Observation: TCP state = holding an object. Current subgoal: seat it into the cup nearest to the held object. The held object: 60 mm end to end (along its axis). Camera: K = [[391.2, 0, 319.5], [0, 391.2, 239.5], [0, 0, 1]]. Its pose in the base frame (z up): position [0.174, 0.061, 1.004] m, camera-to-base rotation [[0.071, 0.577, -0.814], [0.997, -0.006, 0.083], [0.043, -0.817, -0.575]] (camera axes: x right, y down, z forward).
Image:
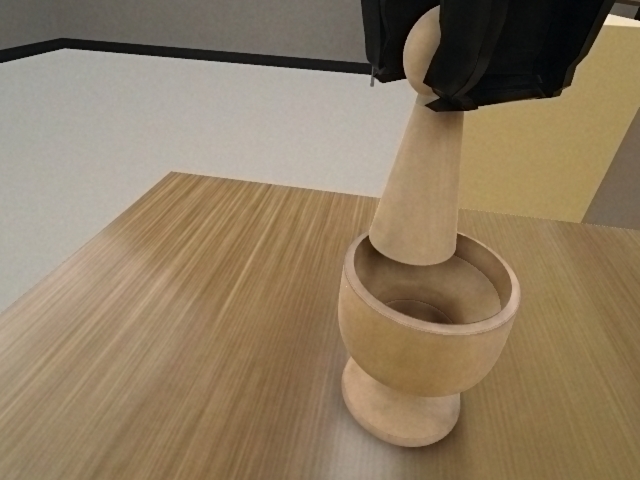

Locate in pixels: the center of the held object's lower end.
(411, 239)
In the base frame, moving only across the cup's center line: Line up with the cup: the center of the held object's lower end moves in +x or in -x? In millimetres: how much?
+x, 9.6 mm
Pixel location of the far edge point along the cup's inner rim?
(437, 228)
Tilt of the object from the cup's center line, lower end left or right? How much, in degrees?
0°
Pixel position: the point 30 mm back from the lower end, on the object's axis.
(432, 140)
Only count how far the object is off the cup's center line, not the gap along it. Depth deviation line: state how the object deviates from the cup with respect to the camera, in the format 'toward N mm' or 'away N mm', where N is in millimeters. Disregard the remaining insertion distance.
away 7.5 mm
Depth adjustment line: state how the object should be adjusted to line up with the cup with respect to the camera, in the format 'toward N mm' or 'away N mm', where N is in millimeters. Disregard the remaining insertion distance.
toward 7.5 mm
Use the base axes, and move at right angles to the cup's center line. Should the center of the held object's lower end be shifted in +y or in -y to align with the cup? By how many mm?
+y, 3.2 mm
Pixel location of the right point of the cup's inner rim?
(511, 287)
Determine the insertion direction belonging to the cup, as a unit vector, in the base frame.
[0.00, 0.00, -1.00]
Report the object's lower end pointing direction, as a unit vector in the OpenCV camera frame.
[-0.04, 0.82, 0.57]
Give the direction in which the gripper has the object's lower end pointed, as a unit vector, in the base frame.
[0.01, 0.00, -1.00]
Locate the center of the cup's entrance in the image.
(429, 267)
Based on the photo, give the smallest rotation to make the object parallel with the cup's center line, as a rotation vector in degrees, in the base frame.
[0, 1, 0]
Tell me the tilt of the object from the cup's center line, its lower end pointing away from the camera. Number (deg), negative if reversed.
0
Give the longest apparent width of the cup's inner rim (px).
162 px
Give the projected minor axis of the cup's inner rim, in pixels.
93 px
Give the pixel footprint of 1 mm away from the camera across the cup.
2.2
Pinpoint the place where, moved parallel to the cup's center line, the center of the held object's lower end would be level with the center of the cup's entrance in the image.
(409, 247)
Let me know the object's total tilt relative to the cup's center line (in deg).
1°
